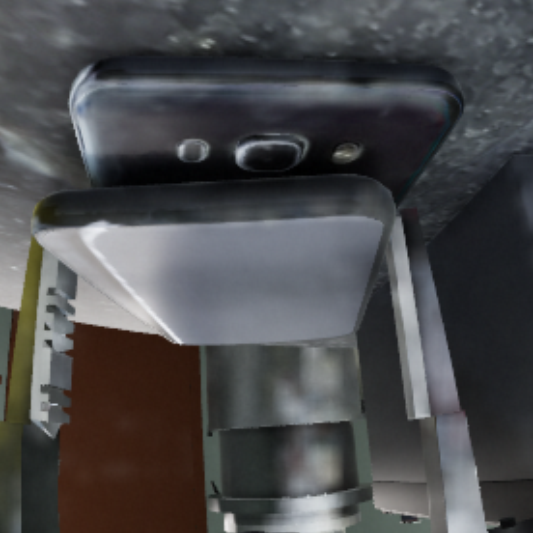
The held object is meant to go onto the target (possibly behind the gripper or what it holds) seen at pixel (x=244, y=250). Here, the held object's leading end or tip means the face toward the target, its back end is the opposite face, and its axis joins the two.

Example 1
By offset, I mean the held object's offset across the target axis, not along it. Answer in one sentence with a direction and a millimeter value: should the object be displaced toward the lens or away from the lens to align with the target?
It should be displaced 13 mm toward the lens.
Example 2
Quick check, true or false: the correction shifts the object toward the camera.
True
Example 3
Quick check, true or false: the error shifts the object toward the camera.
False
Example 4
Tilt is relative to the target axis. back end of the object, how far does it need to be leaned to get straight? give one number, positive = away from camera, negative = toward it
-2°
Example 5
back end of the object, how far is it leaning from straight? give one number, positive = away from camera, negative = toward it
+2°
